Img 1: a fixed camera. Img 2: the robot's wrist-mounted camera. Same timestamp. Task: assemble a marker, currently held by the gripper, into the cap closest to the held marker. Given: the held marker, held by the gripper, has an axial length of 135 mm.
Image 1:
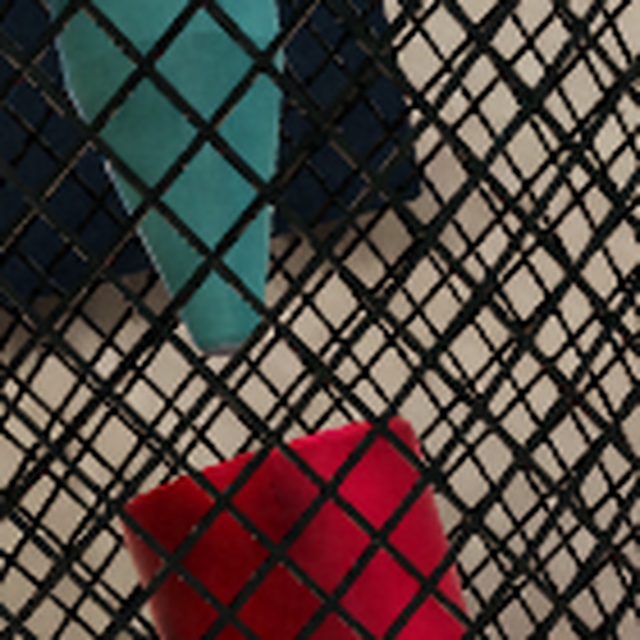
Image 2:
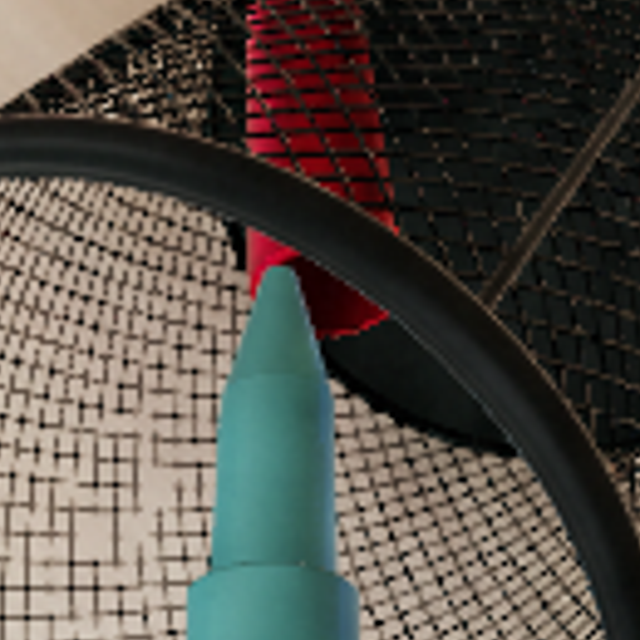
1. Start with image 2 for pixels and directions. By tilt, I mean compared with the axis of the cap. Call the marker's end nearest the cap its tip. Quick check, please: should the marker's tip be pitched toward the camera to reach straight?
No
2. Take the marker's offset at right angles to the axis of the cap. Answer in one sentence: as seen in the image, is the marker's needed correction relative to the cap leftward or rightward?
Its needed correction is rightward.
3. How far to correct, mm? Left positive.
-4.7 mm
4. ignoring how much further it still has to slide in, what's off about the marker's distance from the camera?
it's too close
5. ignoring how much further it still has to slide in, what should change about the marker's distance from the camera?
make it farther
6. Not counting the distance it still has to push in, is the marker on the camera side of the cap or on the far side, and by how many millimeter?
On the camera side, 9.9 mm.
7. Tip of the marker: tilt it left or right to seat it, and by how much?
Left by 4.1°
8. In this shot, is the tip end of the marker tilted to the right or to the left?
It's tilted to the right.
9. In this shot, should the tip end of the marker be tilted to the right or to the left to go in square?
It should be tilted to the left.
